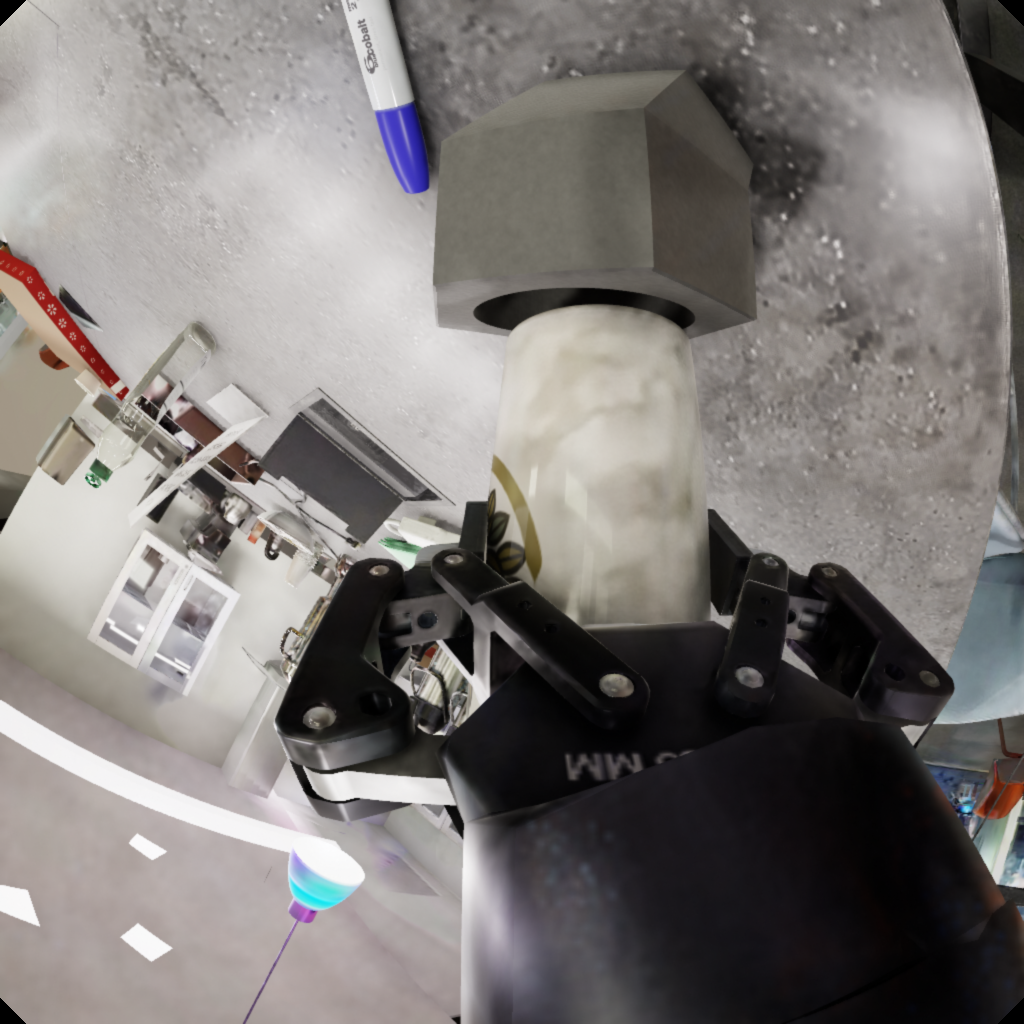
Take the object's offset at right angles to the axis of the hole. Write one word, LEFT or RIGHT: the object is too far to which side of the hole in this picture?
RIGHT

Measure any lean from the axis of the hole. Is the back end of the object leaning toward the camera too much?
Yes

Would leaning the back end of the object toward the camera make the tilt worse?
Yes

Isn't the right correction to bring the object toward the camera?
Yes

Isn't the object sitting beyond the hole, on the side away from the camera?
Yes

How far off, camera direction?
7.4 mm too far from the camera.
